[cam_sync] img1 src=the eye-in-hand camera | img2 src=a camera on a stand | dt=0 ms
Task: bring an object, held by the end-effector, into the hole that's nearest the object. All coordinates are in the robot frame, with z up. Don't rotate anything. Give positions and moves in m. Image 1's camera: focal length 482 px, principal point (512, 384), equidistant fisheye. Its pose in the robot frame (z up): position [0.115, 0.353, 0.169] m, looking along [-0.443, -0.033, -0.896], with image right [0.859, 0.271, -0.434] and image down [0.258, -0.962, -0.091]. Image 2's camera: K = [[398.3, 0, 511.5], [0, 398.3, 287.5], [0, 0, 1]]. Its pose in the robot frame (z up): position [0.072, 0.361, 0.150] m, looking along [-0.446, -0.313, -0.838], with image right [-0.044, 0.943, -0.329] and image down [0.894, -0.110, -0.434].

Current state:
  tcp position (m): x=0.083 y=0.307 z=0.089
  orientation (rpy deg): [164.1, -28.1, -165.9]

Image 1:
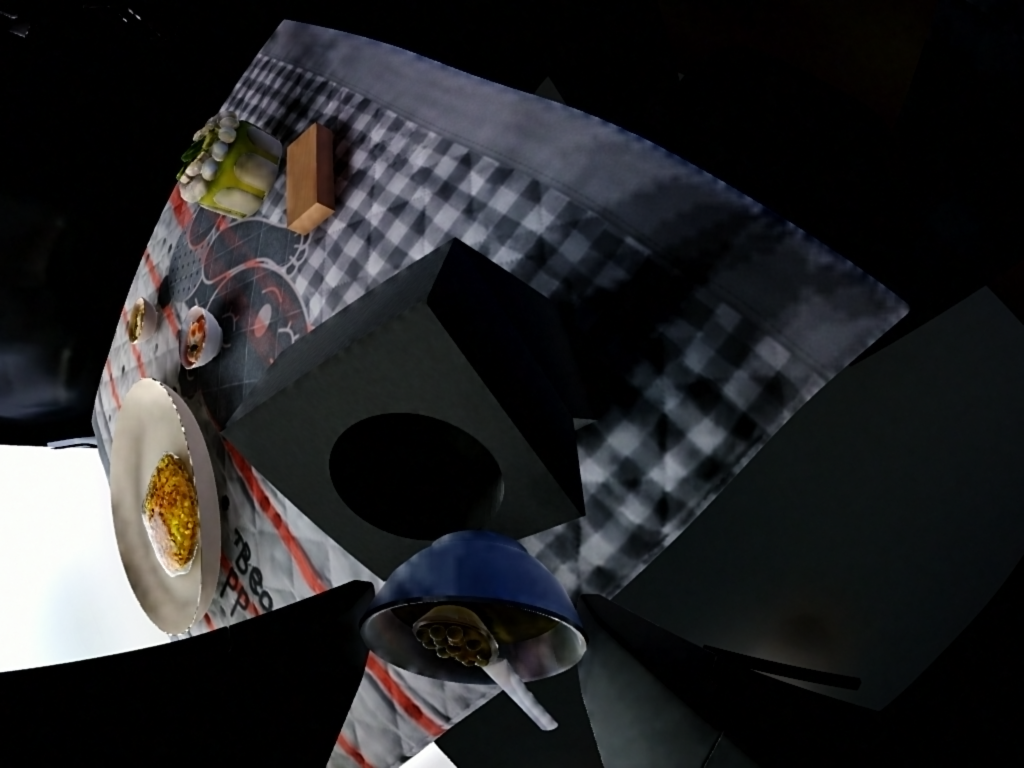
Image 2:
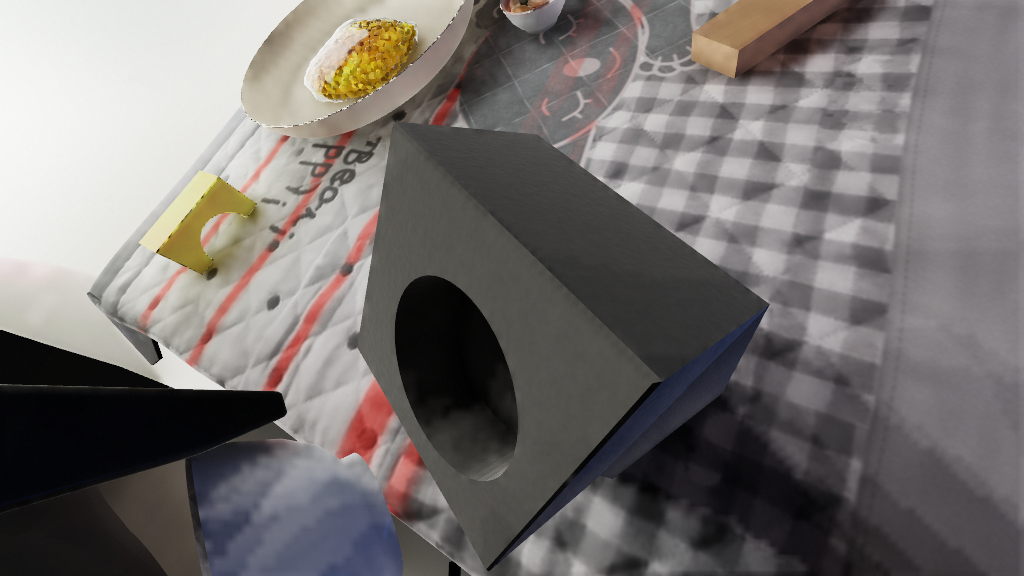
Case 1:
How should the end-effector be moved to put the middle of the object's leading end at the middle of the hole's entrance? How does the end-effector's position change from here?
x=-0.024 y=0.007 z=-0.006
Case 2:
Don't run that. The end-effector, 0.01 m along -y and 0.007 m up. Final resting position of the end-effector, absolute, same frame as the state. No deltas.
x=0.083 y=0.297 z=0.096
